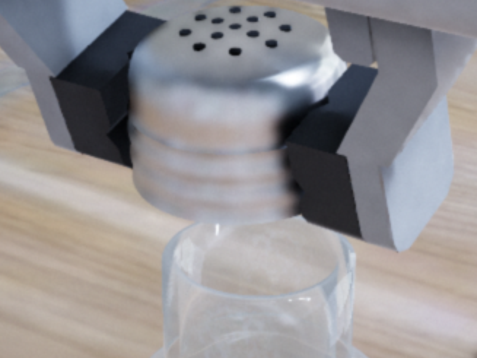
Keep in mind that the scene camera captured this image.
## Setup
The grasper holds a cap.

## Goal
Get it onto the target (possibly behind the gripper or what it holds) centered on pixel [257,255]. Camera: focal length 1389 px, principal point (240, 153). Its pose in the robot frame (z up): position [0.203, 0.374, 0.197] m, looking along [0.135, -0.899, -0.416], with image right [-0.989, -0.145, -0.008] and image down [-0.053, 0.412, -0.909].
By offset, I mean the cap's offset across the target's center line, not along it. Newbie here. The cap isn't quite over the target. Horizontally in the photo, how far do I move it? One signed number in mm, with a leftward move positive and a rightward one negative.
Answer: -2.2 mm

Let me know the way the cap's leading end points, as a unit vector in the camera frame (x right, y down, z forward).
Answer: [0.05, 0.88, 0.48]

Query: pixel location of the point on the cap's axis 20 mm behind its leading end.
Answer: (236, 42)

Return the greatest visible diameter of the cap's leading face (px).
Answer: 221 px

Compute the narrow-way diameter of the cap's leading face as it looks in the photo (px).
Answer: 109 px

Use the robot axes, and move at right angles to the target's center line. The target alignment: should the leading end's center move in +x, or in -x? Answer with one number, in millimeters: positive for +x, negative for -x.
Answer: -1.7

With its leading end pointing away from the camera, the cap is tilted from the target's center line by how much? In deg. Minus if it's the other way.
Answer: 4

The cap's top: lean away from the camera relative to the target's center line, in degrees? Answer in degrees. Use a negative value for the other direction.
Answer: -4

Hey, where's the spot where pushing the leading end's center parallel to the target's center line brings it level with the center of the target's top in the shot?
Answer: (243, 265)

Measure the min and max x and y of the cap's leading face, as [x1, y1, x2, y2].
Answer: [132, 115, 353, 225]

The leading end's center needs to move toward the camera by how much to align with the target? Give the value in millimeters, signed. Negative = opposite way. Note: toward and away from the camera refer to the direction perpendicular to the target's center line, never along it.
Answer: -3.2

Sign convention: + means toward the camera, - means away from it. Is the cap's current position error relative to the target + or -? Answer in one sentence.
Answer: The error is +.

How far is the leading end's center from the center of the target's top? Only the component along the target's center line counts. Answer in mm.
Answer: 16.6 mm

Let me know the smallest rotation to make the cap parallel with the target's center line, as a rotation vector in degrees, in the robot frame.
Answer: [5, -2, 0]

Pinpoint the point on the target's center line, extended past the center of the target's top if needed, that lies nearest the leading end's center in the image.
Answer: (257, 157)

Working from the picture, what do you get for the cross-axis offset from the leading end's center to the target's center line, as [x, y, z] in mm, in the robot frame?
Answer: [-1.7, -3.5, 0.0]

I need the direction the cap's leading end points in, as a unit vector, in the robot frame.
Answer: [-0.03, -0.08, -1.00]

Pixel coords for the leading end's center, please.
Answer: (242, 166)

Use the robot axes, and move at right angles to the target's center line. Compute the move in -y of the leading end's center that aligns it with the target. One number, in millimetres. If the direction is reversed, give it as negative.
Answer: 3.5

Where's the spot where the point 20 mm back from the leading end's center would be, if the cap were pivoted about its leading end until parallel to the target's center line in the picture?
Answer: (241, 38)
